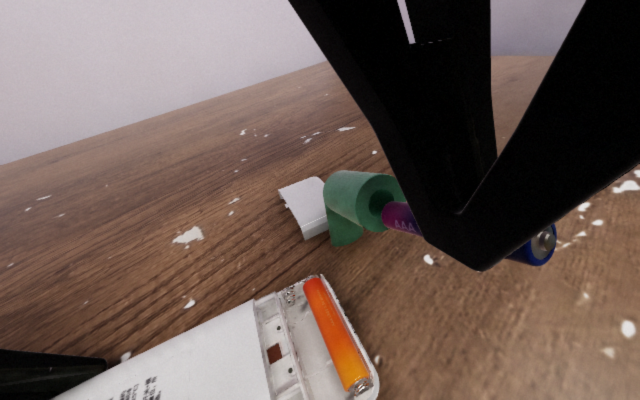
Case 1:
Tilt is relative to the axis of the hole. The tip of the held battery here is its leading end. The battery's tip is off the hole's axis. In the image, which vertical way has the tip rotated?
Down
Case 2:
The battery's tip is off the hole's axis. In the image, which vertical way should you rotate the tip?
Up
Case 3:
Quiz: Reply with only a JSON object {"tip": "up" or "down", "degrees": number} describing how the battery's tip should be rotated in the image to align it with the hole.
{"tip": "up", "degrees": 7}
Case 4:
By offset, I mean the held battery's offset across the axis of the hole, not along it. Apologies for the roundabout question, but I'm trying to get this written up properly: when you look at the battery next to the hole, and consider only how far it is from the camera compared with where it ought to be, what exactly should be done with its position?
Move it closer to the camera
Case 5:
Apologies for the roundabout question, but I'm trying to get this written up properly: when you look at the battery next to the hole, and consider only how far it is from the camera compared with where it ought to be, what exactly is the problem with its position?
It's too far from the camera
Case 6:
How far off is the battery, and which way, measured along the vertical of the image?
2.7 mm toward the bottom
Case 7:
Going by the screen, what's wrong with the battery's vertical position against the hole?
It's low
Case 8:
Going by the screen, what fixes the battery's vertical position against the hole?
Bring it higher
